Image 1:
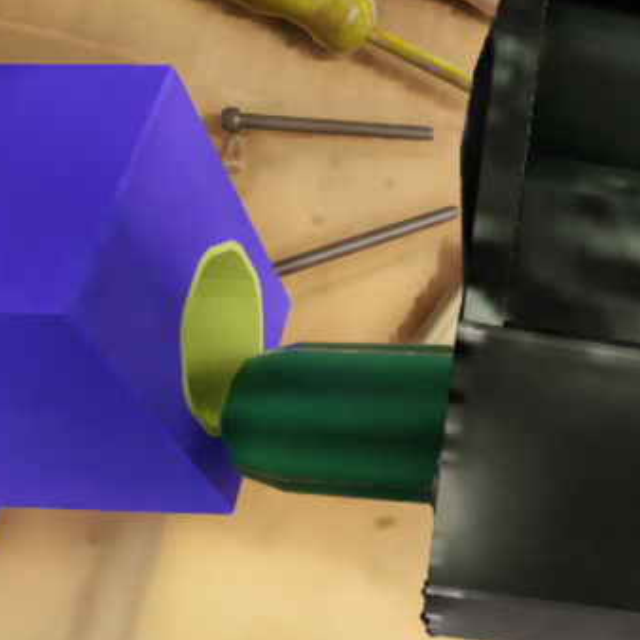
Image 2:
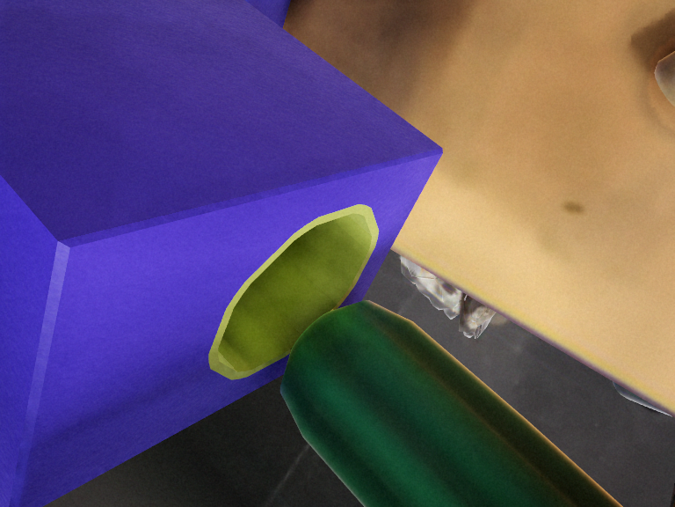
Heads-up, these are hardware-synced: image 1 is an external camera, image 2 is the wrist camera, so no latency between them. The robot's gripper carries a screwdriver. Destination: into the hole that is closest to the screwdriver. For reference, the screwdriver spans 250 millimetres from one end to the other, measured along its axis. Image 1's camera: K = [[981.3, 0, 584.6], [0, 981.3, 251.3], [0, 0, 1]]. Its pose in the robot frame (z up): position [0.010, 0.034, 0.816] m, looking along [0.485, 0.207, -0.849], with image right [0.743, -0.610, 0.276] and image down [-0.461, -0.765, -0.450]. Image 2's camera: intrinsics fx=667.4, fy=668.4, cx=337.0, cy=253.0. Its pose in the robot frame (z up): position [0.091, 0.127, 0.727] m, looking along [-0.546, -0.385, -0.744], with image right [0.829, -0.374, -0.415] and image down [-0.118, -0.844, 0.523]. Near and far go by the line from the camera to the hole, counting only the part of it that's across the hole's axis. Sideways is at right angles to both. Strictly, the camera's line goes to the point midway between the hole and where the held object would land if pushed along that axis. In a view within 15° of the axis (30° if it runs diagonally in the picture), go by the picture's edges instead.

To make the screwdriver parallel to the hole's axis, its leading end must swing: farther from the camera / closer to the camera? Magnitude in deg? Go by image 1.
0 degrees
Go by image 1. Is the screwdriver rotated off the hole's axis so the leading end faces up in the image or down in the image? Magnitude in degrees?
Up, 1 degree
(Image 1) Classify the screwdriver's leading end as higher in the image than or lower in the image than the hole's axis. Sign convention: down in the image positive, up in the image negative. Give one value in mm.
11.6
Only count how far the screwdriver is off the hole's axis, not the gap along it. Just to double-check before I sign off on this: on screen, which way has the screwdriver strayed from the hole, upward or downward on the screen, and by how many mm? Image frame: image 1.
Downward, 11.6 mm
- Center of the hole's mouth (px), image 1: (225, 337)
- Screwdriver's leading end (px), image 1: (233, 412)
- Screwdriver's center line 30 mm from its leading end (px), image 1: (424, 422)
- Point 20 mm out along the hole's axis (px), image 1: (352, 340)
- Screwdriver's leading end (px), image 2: (314, 335)
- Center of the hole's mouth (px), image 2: (299, 295)
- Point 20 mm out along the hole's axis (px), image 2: (407, 399)
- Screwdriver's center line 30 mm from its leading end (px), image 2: (467, 486)
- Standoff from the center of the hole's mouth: 1.6 mm
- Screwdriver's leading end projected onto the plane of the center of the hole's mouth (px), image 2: (307, 328)
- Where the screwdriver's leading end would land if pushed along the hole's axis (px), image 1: (223, 412)
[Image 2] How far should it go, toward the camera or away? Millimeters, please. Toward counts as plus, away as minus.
+11.4 mm
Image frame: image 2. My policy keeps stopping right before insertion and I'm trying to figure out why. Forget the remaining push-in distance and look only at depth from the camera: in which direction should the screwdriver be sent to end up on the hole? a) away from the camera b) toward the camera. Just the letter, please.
b
